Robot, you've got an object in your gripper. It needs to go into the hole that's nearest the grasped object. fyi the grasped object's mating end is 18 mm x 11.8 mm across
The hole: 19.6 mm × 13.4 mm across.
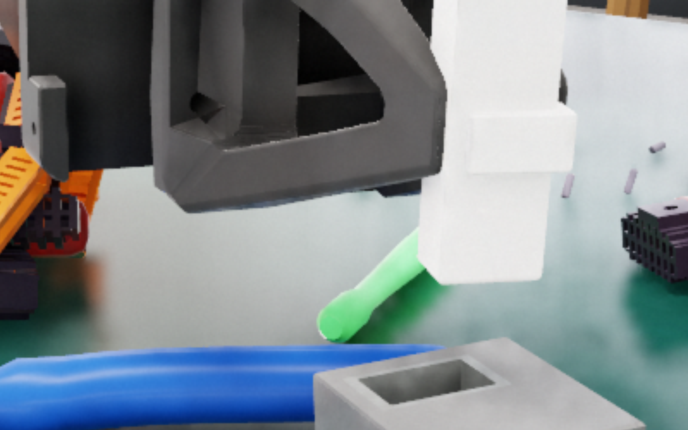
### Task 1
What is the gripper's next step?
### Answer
Swing the object's back end 5° left, pivoting on its lower end. Turn it 9° counterclockwise, as seen from its back end. Shift the object 8.9 mm left and 3.0 mm closer to the camera. Then guide it straight in.

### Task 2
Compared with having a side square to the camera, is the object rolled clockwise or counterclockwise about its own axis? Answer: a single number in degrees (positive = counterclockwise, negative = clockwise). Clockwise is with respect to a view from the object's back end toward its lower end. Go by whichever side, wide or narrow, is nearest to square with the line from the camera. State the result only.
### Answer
21

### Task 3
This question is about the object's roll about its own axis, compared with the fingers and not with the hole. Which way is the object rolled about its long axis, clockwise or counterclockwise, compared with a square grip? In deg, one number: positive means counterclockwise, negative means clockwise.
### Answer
-8
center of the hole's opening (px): [426, 381]
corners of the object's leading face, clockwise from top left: [416, 262], [517, 258], [541, 281], [437, 286]
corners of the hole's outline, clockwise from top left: [356, 379], [460, 359], [497, 383], [391, 405]
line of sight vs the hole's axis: 69°
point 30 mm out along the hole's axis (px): [423, 208]
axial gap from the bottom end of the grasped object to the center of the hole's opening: 18.1 mm
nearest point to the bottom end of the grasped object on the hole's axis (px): [424, 278]
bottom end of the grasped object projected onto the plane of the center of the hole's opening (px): [479, 374]
